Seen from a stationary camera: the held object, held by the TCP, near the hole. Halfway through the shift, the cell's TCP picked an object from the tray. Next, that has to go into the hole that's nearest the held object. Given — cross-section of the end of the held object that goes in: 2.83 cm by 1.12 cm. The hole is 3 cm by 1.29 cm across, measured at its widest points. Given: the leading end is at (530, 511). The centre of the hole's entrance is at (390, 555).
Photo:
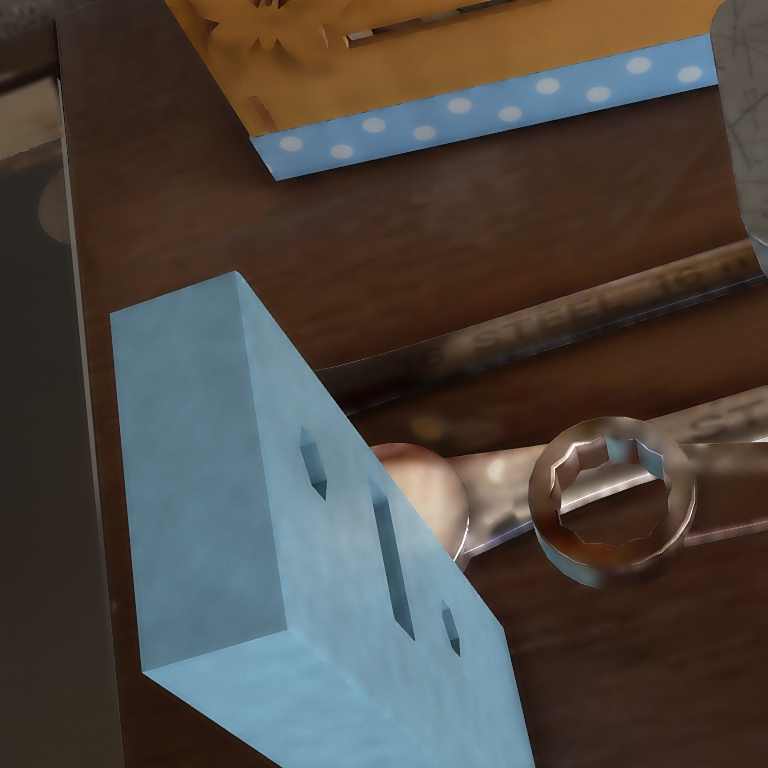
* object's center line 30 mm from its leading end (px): (698, 492)
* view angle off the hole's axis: 78 degrees
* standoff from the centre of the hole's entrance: 27 mm
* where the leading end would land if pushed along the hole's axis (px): (391, 553)
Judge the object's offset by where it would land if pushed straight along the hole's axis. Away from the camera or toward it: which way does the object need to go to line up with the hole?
toward
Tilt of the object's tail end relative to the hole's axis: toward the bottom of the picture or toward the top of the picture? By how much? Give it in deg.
down, 10 degrees
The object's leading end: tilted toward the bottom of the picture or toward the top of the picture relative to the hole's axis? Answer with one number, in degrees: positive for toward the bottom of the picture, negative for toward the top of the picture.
-10
